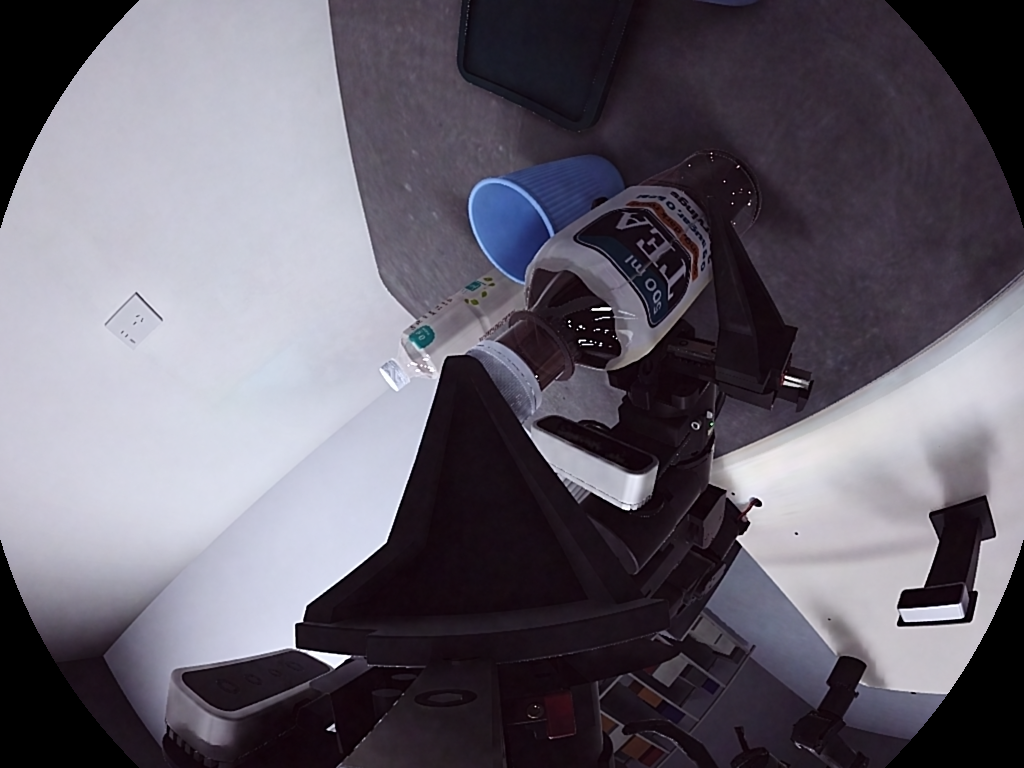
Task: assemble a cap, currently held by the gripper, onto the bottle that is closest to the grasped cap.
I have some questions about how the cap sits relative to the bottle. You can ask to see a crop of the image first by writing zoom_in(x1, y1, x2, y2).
zoom_in(470, 320, 570, 420)
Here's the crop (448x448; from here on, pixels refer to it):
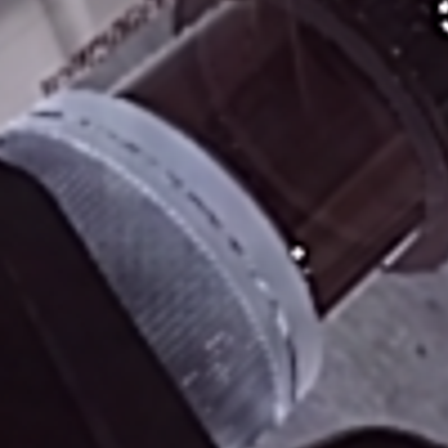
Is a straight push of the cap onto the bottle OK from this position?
Not yet. Tilt the cap's back end 4° to the far side, pivoting on its leading end. Then slide it straight on.
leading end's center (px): [170, 250]
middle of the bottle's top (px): [196, 225]
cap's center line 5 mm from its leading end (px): [126, 290]
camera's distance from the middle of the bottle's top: 12.7 cm
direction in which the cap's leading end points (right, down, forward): [0.66, -0.62, 0.43]
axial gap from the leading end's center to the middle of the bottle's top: 2.9 mm
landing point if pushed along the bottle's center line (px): [196, 227]
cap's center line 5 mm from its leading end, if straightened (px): [124, 290]
